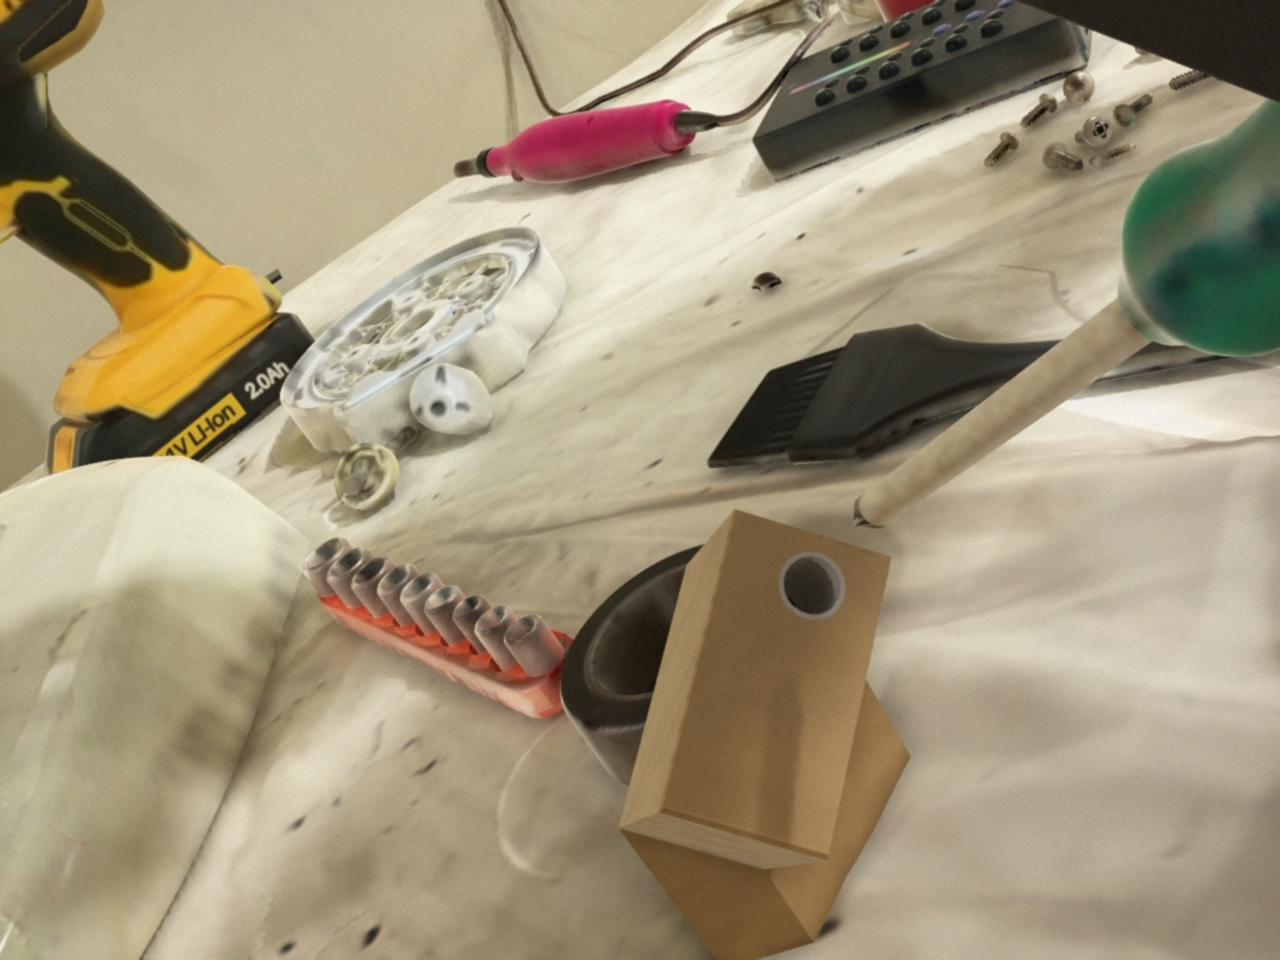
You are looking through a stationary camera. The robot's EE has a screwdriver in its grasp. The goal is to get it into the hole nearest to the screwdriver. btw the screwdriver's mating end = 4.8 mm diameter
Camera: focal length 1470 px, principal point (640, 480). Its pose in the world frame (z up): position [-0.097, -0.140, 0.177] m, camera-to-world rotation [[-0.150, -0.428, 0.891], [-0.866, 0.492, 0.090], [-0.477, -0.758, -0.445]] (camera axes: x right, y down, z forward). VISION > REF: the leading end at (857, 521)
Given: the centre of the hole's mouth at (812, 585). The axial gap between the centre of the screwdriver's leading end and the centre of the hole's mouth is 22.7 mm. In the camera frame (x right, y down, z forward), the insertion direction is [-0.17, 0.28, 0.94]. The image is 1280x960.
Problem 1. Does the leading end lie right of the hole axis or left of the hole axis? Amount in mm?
0.3 mm left
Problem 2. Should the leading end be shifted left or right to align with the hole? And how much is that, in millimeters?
0.3 mm right
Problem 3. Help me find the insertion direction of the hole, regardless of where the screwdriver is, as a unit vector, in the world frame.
[0.75, 0.37, -0.56]
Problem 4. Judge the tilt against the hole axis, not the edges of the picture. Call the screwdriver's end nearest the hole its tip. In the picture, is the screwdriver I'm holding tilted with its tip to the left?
Yes
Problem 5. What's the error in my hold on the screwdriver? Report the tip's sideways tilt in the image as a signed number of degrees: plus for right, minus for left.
-3°
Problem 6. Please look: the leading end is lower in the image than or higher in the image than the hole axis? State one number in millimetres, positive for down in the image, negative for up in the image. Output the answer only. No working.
-3.4
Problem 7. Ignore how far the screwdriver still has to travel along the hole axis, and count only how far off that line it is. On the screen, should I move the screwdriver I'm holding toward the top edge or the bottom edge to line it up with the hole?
bottom
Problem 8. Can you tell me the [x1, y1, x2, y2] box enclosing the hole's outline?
[783, 556, 840, 614]
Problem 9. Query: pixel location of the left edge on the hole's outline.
(783, 584)
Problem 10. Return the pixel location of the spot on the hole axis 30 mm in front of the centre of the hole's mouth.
(879, 532)
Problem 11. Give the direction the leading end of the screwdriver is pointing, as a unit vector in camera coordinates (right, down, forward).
[-0.21, 0.28, 0.94]
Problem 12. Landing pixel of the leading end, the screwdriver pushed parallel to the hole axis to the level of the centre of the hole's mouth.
(809, 562)
